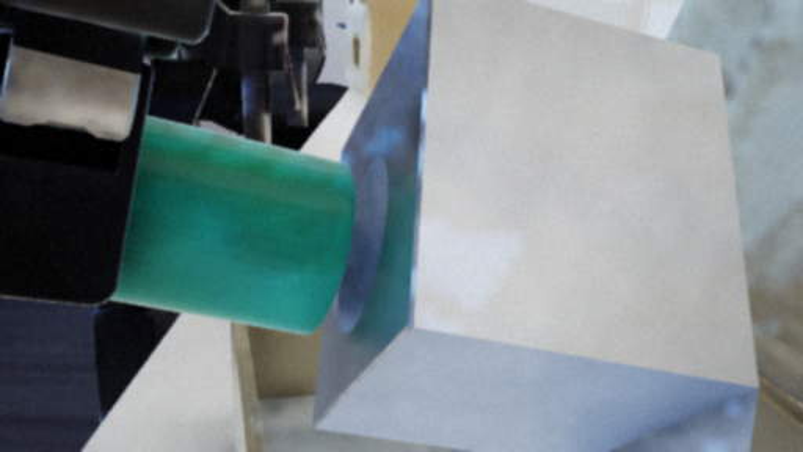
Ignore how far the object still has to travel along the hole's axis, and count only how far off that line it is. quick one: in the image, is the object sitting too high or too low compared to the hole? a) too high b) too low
b
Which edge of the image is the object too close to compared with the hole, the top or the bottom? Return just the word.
bottom
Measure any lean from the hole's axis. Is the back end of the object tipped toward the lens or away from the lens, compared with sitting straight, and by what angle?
Toward the lens, 5°
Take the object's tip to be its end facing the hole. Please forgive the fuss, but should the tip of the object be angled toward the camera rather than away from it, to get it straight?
Yes
